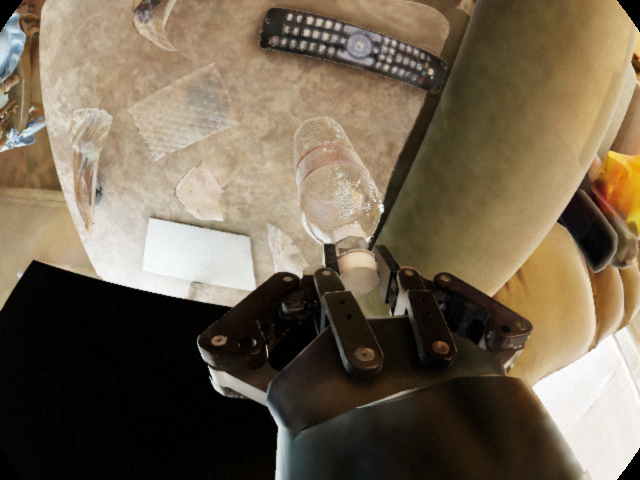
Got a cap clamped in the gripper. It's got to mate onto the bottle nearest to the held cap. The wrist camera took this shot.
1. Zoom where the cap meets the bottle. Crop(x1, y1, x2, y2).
crop(310, 210, 410, 310)
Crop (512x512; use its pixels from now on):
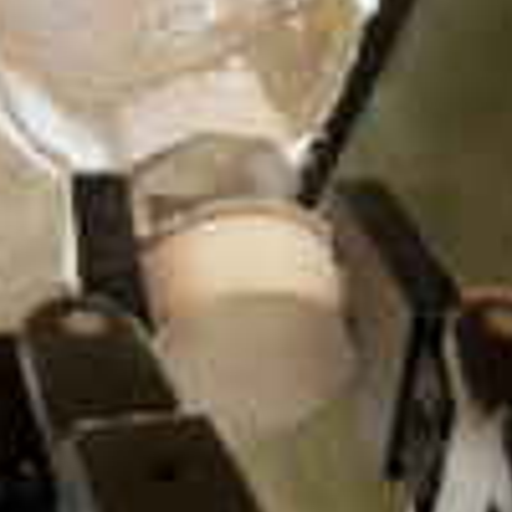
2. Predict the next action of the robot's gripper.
Swing the cap's back end 4.5° farther from the camera, pivoting on its leading end. Shift the cap 5 mm closer to the camera. Then push it straight on.
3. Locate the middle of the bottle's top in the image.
(207, 202)
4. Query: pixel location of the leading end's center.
(227, 289)
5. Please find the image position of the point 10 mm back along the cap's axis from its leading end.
(242, 347)
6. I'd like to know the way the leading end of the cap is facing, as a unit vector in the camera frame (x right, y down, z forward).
[-0.09, -0.62, 0.78]
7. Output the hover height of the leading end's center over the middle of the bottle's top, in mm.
11
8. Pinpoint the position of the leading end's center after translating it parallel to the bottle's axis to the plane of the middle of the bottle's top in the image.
(212, 228)
